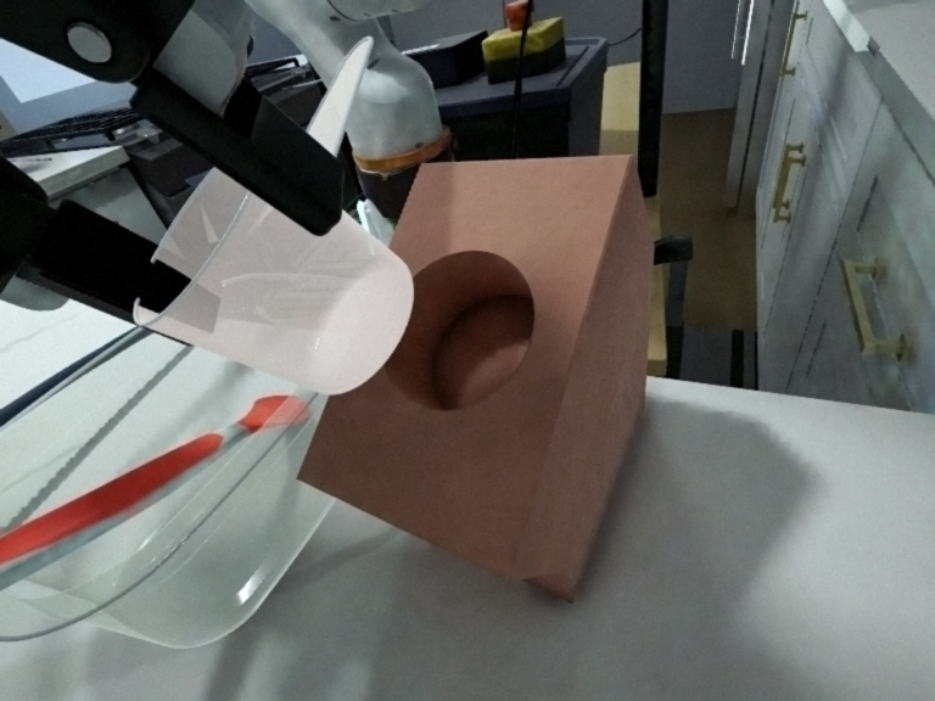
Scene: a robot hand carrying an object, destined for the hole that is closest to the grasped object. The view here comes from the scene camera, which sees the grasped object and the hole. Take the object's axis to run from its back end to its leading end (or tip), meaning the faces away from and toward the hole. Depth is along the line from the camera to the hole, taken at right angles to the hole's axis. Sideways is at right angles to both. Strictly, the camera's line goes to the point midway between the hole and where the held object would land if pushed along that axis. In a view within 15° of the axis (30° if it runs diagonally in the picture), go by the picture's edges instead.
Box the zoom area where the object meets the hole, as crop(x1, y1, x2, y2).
crop(70, 30, 600, 560)
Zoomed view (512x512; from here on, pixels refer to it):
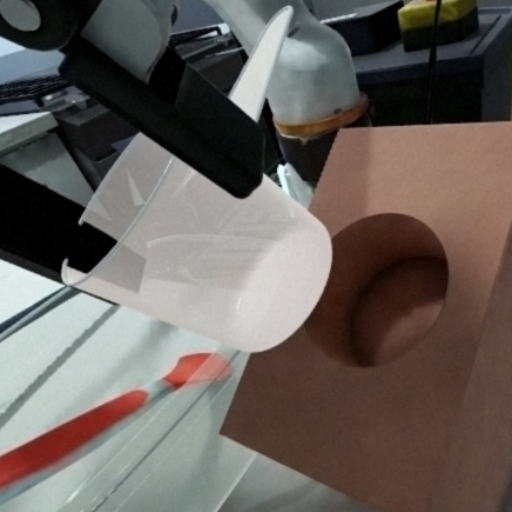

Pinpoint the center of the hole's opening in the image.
[369, 286]

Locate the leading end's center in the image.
[282, 285]

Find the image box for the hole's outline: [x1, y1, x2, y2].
[301, 212, 448, 367]

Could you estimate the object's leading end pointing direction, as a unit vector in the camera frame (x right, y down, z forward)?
[0.60, 0.41, 0.68]

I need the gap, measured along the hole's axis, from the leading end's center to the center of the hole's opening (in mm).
6 mm

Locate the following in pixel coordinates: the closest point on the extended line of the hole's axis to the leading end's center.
[358, 277]

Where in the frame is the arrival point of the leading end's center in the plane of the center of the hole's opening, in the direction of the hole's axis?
[294, 293]

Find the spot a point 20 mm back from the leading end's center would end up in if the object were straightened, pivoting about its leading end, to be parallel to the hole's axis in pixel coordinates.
[233, 257]

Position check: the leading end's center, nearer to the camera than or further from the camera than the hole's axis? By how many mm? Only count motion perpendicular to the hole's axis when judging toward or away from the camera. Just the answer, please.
Further, 22 mm

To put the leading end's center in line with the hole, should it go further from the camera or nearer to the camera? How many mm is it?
Nearer, 22 mm

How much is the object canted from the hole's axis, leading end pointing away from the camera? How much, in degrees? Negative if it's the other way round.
-13.2

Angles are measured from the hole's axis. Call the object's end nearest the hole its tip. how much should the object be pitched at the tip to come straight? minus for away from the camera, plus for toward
-13.2°
